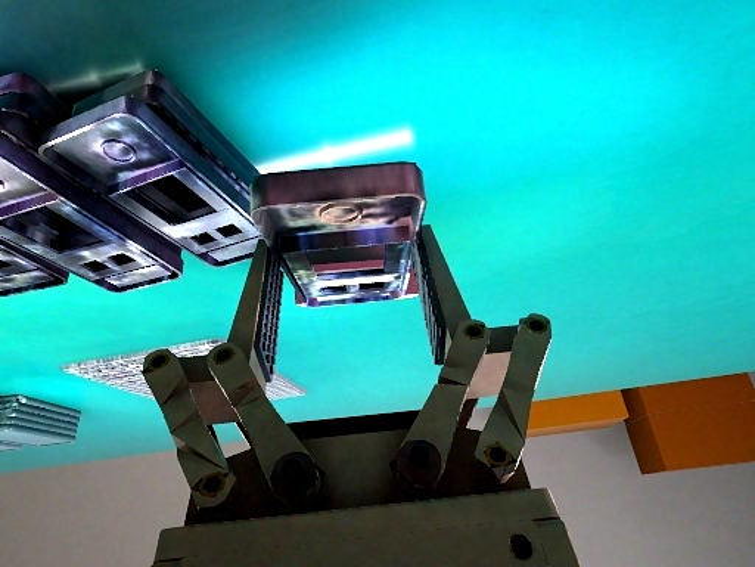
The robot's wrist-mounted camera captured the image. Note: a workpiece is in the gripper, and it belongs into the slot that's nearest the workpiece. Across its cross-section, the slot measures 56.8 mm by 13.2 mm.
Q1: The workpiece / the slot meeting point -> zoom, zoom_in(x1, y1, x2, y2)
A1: zoom_in(250, 160, 520, 430)
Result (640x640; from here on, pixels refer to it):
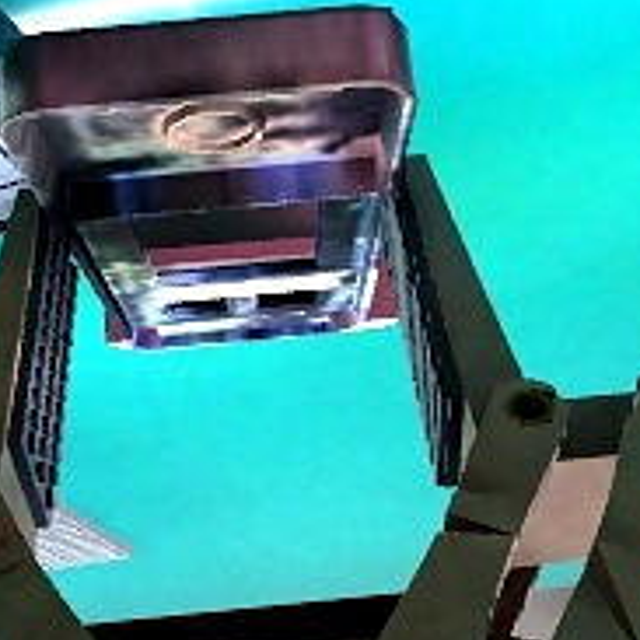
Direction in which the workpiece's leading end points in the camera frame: [-0.01, 0.28, 0.96]
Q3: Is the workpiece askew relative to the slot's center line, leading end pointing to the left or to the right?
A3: Right
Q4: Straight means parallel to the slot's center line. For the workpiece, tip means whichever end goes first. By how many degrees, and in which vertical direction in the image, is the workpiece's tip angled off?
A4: 12° down
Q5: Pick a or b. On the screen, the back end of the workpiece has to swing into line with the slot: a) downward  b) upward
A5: a
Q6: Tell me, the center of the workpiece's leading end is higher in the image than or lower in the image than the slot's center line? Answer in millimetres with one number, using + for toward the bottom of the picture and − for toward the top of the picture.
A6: 11
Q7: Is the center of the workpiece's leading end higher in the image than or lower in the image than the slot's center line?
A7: Lower
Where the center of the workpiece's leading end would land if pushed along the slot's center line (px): (245, 323)
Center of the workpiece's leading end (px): (246, 318)
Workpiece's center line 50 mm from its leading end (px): (235, 252)
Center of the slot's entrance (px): (253, 282)
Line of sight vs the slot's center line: 5°
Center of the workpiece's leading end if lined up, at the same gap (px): (255, 274)
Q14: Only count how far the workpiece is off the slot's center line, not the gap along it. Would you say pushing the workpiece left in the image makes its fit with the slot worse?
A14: Yes
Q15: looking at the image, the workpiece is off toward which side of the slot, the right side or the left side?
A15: the left side
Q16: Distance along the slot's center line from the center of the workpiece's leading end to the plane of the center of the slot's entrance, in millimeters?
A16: Unclear from nearly end-on: probably 5 to 35 mm. A side view would settle it.
